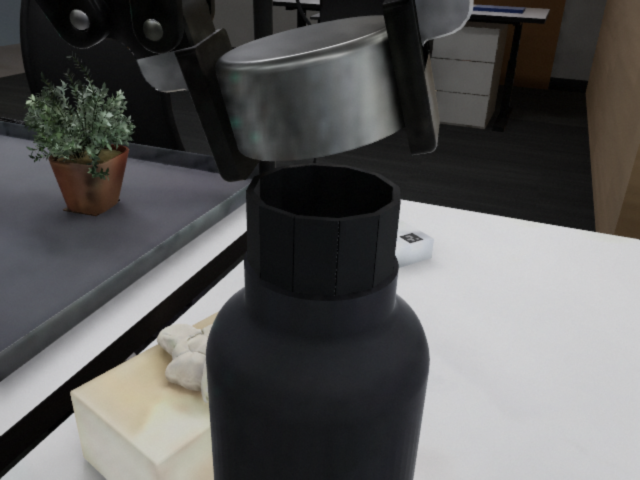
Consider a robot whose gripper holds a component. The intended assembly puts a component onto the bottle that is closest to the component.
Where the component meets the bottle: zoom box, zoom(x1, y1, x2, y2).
zoom(170, 30, 470, 330)
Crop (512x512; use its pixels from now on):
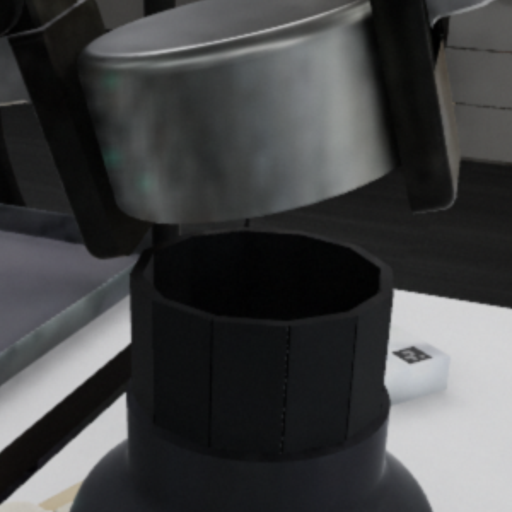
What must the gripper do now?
Tilt the component's top 13.6 degrees right, pivoting on its bottom. Move the component 3.8 mm closer to the camera. Then guide it straight on.
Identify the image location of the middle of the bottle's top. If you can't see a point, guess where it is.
(263,270)
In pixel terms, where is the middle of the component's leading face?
(266,164)
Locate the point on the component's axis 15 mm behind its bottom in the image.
(246,72)
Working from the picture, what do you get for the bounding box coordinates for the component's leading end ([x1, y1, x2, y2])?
[116, 115, 421, 225]
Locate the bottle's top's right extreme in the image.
(395,274)
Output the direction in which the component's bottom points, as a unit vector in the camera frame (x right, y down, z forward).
[0.21, 0.87, 0.45]
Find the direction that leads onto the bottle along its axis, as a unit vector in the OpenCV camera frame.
[-0.03, 0.89, 0.45]
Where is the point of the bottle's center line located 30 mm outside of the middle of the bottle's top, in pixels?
(269,86)
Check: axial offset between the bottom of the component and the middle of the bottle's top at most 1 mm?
No
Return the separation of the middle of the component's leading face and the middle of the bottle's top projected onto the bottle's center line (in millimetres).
16.8
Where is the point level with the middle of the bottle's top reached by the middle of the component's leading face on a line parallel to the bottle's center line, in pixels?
(263,261)
